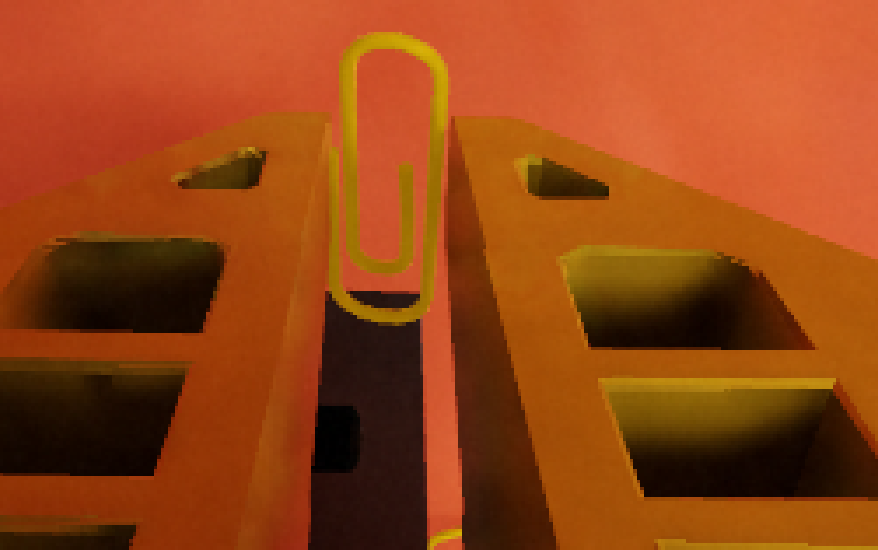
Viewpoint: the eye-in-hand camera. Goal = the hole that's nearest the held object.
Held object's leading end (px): (380, 320)
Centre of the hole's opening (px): (284, 436)
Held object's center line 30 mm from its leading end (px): (380, 82)
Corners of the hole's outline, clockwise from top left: (209, 401), (362, 406), (362, 472), (202, 468)
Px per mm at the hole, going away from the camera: 10.5
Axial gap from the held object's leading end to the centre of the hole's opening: 0.0157 m
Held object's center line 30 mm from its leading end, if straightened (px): (406, 78)
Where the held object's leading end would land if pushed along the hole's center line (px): (369, 415)

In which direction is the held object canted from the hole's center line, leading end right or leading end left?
Right

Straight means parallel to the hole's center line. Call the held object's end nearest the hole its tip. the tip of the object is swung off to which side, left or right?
right

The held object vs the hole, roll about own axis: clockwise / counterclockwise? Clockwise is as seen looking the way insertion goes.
Clockwise

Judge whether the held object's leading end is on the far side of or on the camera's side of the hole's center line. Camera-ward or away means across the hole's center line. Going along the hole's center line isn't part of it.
Far side

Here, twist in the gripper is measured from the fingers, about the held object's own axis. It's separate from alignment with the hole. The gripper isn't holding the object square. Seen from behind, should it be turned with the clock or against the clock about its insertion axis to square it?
It should be turned against the clock.

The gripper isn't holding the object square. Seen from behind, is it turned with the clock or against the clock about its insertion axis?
It's turned with the clock.
